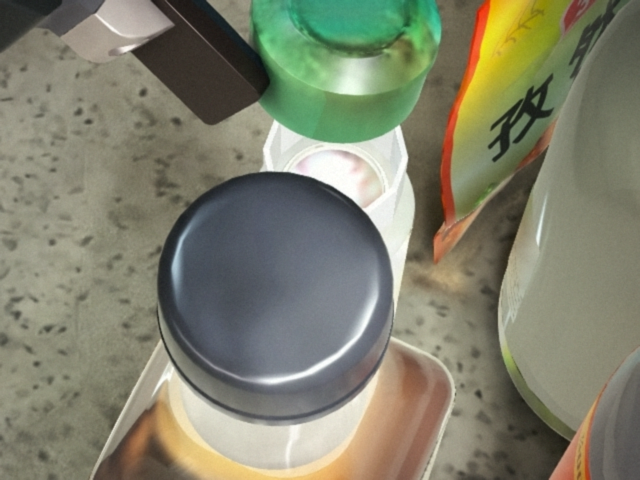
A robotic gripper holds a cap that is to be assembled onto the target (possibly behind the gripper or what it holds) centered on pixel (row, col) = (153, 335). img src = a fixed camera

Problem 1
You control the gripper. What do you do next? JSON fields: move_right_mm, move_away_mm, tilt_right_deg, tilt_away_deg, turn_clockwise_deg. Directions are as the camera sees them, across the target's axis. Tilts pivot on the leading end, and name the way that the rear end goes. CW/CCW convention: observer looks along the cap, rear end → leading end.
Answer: {"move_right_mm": 1.7, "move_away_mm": -6.2, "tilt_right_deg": -7, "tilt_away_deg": -8, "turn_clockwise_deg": 0}
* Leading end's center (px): [332, 70]
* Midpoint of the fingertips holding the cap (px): [285, 44]
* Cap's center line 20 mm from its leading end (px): [348, 13]
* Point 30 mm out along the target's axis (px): [339, 92]
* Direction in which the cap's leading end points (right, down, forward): [-0.16, 0.50, 0.85]
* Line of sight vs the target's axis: 26°
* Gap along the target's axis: 28 mm
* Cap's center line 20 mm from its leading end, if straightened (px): [335, 22]
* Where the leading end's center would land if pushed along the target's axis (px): [329, 129]
